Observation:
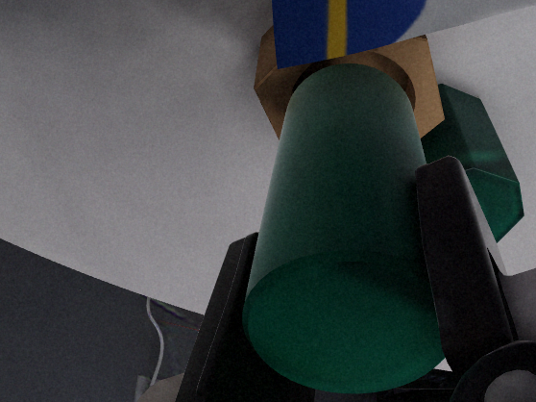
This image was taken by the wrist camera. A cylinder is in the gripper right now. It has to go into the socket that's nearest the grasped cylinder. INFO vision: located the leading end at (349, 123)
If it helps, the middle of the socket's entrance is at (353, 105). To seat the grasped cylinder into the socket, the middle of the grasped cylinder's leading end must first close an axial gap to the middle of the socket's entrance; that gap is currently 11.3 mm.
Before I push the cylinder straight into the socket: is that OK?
Not yet. Tilt the cylinder's rear end 4° right and 12° to the far side, pivoting on its leading end. Move the cylinder 1 mm right and 3 mm to the far side. Then push it straight in.
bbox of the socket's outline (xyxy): [289, 49, 415, 153]
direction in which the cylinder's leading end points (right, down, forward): [0.03, -0.44, 0.90]
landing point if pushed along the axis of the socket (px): (346, 95)
